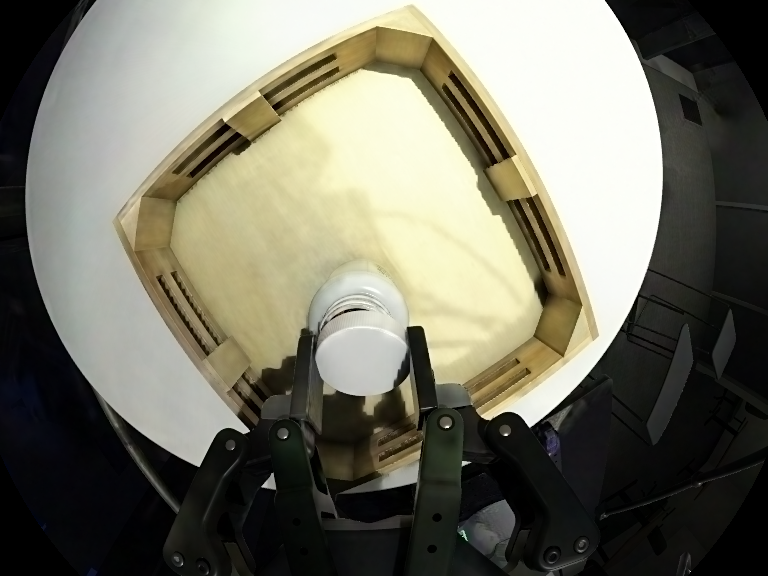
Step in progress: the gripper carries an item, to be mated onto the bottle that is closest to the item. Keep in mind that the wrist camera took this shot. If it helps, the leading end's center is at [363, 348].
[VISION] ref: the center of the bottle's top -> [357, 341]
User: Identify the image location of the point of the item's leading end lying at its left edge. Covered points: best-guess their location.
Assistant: [317, 346]
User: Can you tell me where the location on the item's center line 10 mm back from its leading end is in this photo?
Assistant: [363, 364]
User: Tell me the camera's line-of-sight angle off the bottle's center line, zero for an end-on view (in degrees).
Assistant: 22.2
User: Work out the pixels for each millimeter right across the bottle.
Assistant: 2.2
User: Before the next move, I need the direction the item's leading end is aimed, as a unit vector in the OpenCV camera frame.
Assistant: [-0.05, -0.50, 0.87]
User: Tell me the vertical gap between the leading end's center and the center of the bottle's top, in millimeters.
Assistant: 8.0
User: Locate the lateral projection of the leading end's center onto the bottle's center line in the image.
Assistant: [356, 348]
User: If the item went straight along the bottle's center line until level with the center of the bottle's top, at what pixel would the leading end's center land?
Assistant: [363, 341]
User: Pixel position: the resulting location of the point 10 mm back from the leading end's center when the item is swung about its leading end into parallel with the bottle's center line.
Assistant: [363, 358]
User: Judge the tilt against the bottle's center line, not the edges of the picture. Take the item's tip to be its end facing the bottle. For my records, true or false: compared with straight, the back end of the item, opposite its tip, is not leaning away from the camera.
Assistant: False
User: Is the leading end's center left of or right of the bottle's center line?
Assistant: Right
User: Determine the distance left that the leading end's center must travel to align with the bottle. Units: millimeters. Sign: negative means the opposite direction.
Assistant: 3.1
